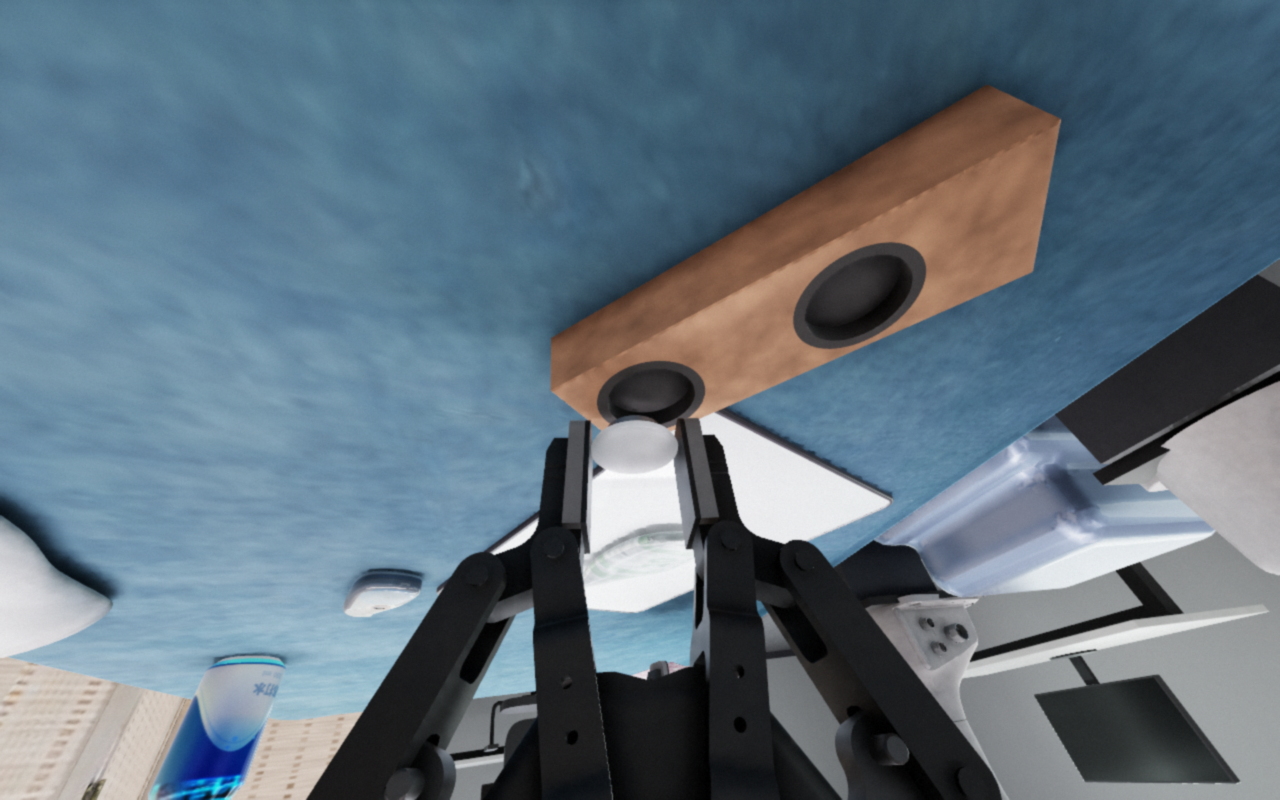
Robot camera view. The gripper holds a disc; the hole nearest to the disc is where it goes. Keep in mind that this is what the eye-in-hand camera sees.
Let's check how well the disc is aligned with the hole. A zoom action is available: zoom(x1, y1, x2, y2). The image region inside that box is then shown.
zoom(520, 330, 750, 560)
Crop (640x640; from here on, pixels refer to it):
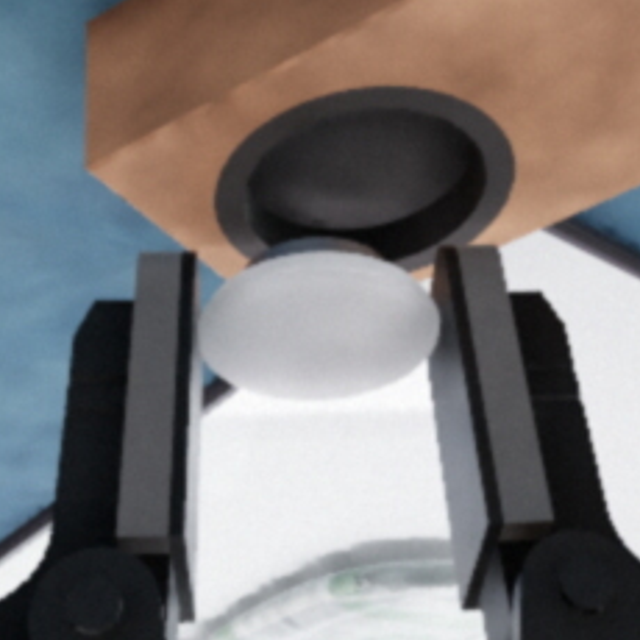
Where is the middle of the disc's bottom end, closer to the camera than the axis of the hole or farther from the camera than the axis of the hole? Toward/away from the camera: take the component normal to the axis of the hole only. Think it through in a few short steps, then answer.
Leading end at (315, 282), hole at (366, 194)
Gap along the axis ≈ 13.8 mm
Pushed straight in, it lands at (303, 198)
Its miss has a component of 5.6 px closer to the camera
Scale that way ≈ 4.76 px/mm
Offset = 5.6 / 4.76 = 1.2 mm
=> Closer
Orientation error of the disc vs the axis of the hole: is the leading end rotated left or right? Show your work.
Leading end at (315, 282)
10 mm back along its center line: (319, 351)
If it were straight, that would be at (325, 350)
The difference has a component of 5.8 px left
At about 8.32 px/mm, that's 5.8 / 8.32 = 0.7 mm
Its back end leans asin(0.7 / 10) = 4° that way, so its leading end points right
=> Right
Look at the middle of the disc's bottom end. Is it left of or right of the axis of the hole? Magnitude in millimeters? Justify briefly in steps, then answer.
Leading end at (315, 282), hole at (366, 194)
Gap along the axis ≈ 13.8 mm
Pushed straight in, it lands at (303, 198)
Its miss has a component of 62.0 px left
Scale that way ≈ 7.51 px/mm
Offset = 62.0 / 7.51 = 8.3 mm
=> Left, 8.3 mm
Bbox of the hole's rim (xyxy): [243, 108, 486, 267]
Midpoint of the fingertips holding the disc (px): (319, 334)
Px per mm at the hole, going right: 7.5
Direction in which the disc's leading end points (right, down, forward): [-0.06, -0.78, 0.62]
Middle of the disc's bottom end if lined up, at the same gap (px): (381, 277)
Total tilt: 4 degrees
